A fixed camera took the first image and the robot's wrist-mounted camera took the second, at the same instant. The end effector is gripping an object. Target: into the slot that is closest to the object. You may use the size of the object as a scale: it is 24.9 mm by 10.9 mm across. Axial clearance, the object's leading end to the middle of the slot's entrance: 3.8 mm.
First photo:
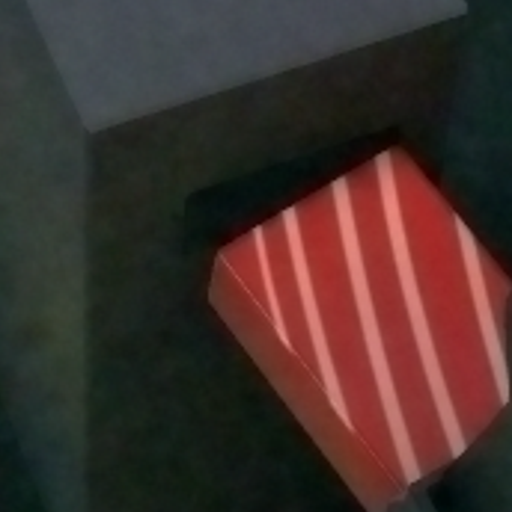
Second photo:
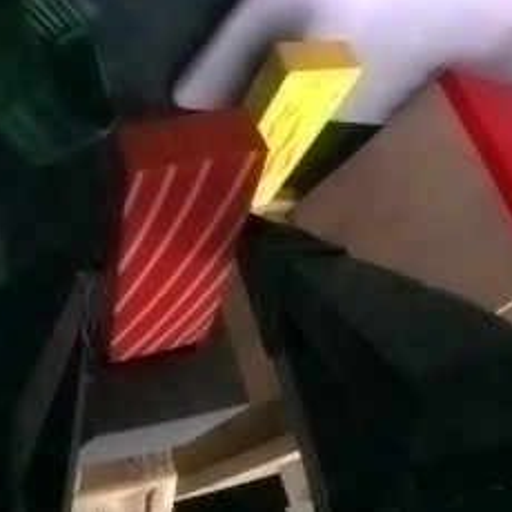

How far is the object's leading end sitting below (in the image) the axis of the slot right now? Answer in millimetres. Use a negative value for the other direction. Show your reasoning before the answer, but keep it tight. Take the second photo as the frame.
Leading end at (152, 333), slot at (145, 339)
Gap along the axis ≈ 3.8 mm
Pushed straight in, it lands at (147, 338)
Its miss has a component of 0.4 px up in the image
Scale that way ≈ 3.63 px/mm
Offset = 0.4 / 3.63 = 0.1 mm
=> -0.1
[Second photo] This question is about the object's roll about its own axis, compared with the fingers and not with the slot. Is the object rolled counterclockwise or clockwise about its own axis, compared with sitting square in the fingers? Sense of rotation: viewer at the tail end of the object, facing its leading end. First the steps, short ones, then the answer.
Across its leading end, its midline runs from (103, 344) to (199, 322)
Square in the fingers, that would run from (102, 333) to (202, 332)
So it's rolled about 14° counterclockwise
=> Counterclockwise
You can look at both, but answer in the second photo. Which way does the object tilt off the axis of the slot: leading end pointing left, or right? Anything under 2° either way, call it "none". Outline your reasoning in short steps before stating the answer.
Leading end at (152, 333)
50 mm back along its center line: (175, 223)
If it were straight, that would be at (237, 240)
The difference has a component of 59.3 px left
At about 4.9 px/mm, that's 59.3 / 4.9 = 12.1 mm
Its tail end leans asin(12.1 / 50) = 14° that way, so its leading end points right
=> Right
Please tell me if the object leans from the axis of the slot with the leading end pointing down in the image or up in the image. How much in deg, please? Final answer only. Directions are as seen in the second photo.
3° down
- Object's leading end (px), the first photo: (301, 217)
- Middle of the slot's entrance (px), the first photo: (292, 189)
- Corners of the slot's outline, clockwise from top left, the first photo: (185, 194), (401, 122), (392, 184), (182, 257)
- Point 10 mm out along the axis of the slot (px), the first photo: (328, 260)
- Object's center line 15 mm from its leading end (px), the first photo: (383, 321)
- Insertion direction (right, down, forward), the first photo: [-0.45, -0.64, 0.62]
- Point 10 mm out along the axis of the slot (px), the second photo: (158, 324)
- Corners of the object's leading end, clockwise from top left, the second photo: (98, 325), (192, 303), (206, 340), (109, 364)
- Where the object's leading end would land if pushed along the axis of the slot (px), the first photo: (287, 191)
